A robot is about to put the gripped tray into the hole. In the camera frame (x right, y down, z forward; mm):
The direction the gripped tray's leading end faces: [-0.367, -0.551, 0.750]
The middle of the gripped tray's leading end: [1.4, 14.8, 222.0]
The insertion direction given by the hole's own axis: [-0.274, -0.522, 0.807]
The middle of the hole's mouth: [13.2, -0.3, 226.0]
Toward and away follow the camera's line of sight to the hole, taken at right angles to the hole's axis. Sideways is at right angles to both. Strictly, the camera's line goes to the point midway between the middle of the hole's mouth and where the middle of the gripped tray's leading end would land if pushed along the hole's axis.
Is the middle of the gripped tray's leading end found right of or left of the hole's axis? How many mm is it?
17.5 mm left

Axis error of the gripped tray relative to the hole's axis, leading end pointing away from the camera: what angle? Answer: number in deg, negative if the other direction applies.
-5

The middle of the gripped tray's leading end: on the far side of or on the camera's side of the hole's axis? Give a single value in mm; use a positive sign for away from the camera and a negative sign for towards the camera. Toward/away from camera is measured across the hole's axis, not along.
+3.6

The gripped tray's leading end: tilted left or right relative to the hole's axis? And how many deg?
4 degrees left
